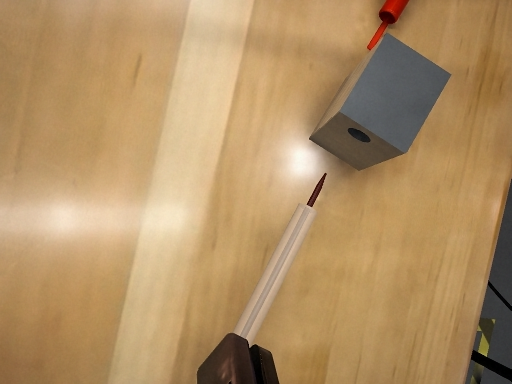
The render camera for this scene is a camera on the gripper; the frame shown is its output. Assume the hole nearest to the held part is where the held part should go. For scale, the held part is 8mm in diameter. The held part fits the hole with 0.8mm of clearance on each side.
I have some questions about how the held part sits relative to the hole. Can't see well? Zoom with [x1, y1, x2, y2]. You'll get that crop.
[280, 110, 410, 240]
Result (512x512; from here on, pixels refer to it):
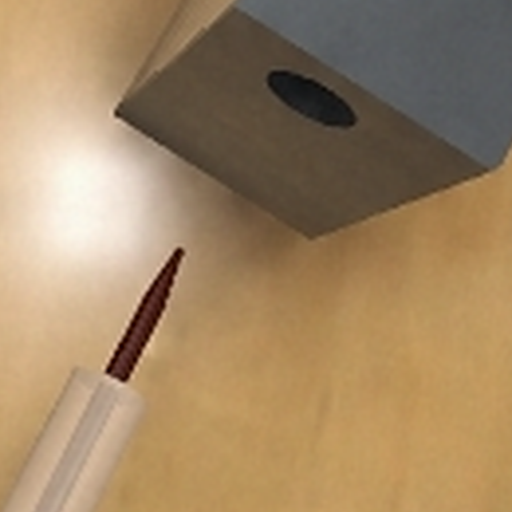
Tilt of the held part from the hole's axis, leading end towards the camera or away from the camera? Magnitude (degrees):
7° away
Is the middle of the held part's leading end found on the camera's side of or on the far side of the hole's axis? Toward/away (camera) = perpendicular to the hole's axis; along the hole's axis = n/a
far side
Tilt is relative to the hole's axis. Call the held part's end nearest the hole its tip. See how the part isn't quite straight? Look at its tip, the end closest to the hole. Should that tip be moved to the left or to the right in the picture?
Right
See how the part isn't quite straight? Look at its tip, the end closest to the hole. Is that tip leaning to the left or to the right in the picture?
Left
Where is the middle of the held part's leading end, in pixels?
[180, 249]
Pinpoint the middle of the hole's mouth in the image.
[310, 99]
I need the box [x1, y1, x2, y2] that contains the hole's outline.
[266, 70, 356, 127]
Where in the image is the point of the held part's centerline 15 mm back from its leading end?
[114, 379]
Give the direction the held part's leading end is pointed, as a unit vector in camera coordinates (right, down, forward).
[0.47, -0.85, 0.24]
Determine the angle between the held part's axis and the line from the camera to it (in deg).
69
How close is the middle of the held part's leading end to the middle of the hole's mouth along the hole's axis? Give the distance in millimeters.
17.9 mm
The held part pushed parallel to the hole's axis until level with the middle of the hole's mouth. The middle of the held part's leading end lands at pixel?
[269, 99]
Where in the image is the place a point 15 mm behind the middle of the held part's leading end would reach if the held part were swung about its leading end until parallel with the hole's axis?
[103, 378]
